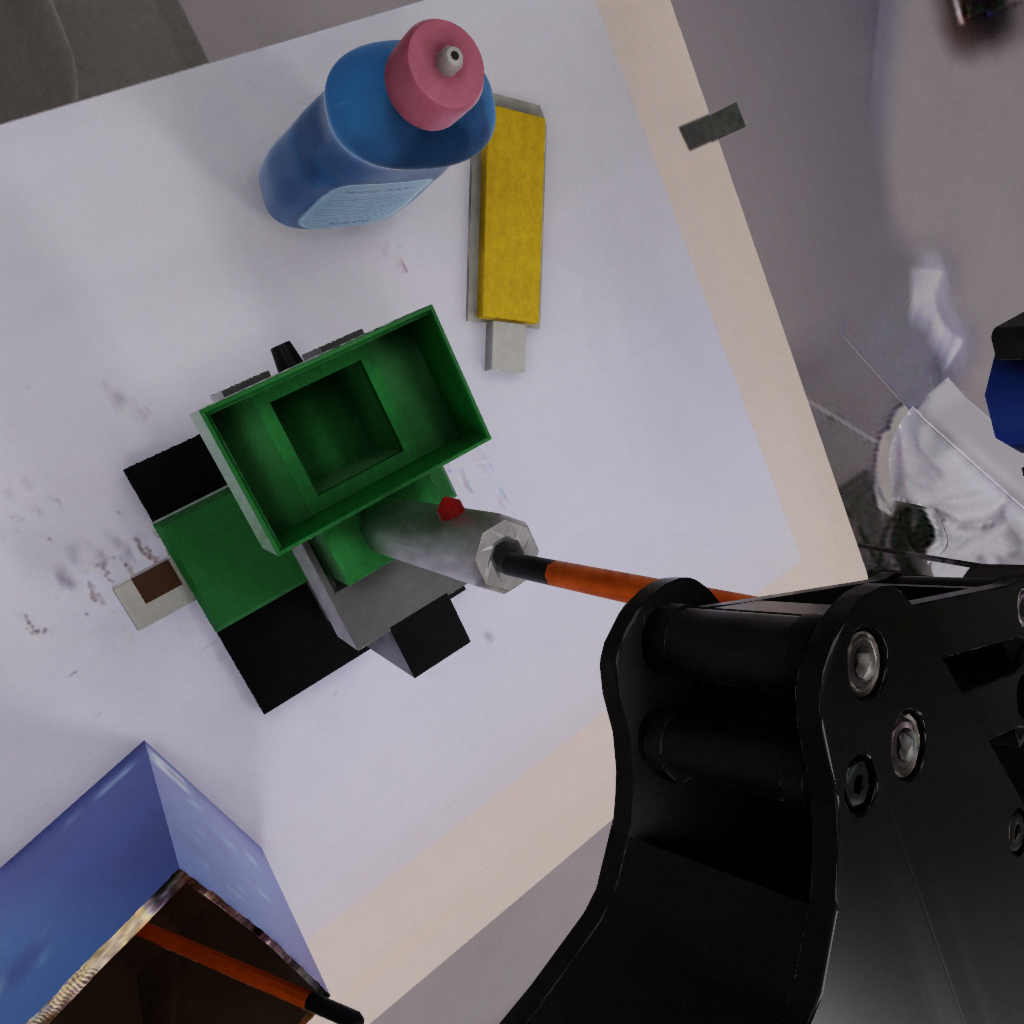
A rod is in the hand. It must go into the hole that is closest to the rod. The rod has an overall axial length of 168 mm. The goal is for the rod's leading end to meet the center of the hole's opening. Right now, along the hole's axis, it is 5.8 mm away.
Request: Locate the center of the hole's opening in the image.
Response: (507, 555)
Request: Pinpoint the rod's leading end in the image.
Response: (506, 563)
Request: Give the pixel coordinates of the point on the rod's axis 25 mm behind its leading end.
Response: (550, 572)
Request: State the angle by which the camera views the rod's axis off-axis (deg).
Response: 30
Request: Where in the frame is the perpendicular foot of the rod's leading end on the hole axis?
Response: (516, 557)
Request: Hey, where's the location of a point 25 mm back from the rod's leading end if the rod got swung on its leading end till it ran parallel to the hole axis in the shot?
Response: (548, 574)
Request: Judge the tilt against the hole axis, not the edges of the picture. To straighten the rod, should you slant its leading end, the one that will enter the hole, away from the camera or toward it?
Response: away
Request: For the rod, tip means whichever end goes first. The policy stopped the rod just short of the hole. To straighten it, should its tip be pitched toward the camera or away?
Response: Its tip should be pitched away from the camera.
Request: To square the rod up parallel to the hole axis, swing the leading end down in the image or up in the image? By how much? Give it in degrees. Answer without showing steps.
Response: 1° up
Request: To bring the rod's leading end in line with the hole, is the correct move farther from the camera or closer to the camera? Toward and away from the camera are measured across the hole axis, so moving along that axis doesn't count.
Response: farther
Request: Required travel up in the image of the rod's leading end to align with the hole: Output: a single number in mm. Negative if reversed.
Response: 2.5
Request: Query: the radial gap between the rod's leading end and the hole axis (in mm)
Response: 3.7
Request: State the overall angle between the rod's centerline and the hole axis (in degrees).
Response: 2
